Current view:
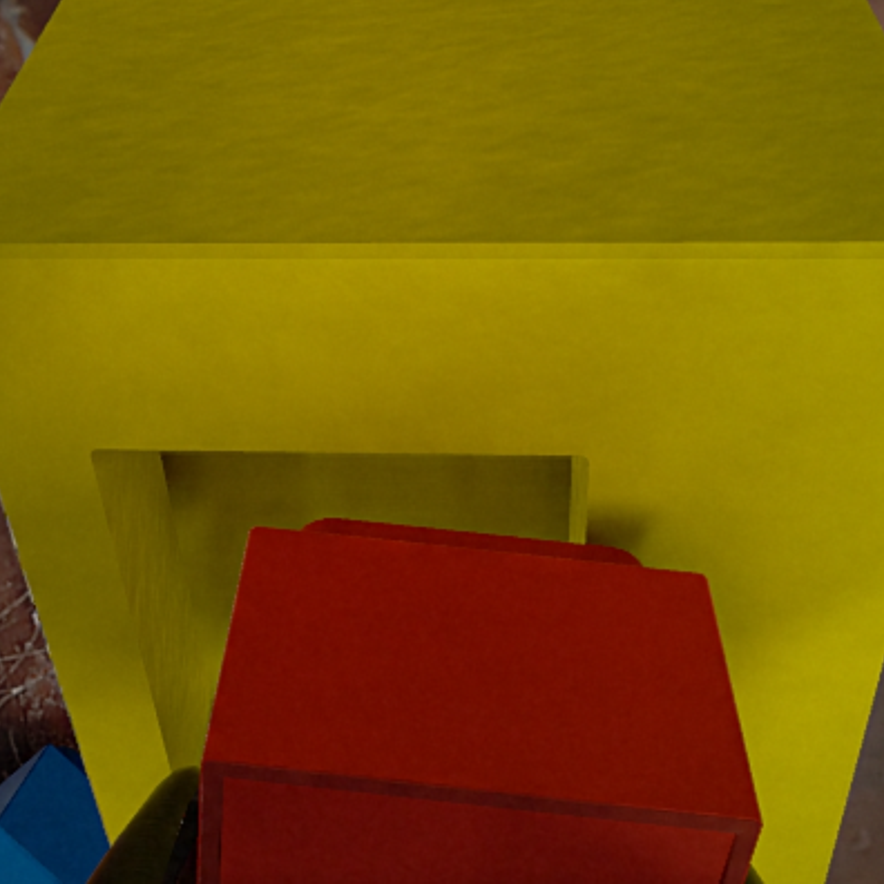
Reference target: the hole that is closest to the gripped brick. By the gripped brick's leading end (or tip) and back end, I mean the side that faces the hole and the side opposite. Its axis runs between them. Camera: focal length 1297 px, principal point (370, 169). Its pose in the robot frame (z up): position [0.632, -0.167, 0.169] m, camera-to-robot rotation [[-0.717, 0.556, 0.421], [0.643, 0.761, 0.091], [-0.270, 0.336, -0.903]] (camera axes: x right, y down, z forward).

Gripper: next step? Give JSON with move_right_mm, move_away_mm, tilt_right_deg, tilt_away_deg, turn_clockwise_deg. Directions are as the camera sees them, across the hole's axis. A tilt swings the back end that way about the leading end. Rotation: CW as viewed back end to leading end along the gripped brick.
{"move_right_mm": -7.3, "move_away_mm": 0.3, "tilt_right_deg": 0, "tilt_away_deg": 7, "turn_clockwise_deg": -7}

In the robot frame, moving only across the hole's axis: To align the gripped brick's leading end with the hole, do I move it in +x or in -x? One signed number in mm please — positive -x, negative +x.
-5.3

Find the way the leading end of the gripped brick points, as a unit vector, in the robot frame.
[0.07, -0.23, -0.97]

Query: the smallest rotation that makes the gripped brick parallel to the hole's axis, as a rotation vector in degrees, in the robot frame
[-5, 5, -2]

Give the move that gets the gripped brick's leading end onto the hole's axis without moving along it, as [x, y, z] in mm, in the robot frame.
[5.3, -4.8, 1.4]

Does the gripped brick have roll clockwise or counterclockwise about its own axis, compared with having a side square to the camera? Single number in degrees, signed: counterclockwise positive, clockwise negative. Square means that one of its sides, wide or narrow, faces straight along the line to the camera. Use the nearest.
-5

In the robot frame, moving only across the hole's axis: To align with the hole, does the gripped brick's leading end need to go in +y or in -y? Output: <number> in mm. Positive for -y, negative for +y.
4.8

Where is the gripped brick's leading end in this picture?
(443, 725)

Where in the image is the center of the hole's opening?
(357, 673)

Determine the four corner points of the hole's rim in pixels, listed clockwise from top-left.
(88, 449), (589, 455), (569, 849), (186, 833)

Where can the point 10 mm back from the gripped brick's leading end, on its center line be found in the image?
(441, 839)

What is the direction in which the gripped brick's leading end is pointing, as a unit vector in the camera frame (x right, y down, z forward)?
[0.06, -0.46, 0.89]

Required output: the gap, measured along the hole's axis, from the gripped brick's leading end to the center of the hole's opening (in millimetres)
4.4 mm

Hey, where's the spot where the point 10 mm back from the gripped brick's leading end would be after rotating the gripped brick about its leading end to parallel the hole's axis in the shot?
(439, 848)

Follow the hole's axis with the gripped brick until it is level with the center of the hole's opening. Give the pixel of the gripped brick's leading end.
(444, 678)
